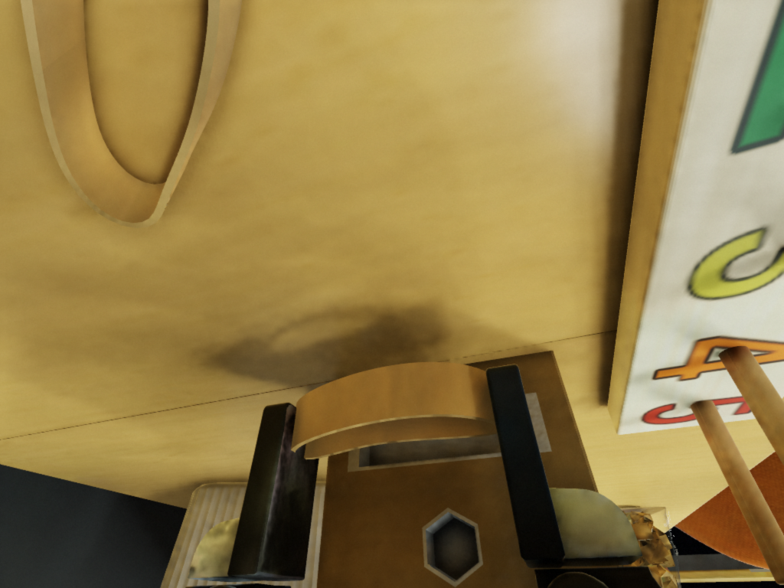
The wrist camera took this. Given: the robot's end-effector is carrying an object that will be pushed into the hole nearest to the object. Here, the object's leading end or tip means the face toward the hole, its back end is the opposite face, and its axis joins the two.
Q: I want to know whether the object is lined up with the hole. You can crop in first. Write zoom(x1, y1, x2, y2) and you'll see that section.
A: zoom(230, 148, 670, 588)
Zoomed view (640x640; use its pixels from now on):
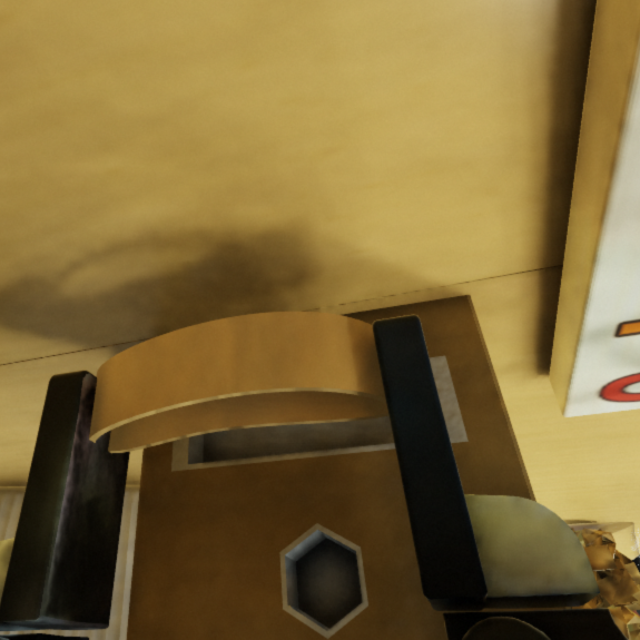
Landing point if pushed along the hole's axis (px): (284, 451)
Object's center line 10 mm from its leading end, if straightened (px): (225, 380)

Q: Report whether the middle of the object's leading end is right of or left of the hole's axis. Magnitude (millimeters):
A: 5.7 mm left
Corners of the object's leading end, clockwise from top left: (115, 388), (381, 345), (396, 415), (108, 454)
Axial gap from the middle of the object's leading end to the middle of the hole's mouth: 33.2 mm

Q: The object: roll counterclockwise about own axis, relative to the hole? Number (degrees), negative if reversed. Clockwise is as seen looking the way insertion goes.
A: 1

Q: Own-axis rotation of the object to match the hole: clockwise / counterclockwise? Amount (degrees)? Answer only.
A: 1° clockwise

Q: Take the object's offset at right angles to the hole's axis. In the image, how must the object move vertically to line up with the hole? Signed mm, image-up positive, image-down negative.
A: +7.9 mm

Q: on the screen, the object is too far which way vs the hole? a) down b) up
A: a
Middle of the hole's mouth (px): (306, 414)
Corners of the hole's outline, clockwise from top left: (190, 394), (428, 362), (446, 437), (187, 464)
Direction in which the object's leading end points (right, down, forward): [0.30, 0.60, 0.74]
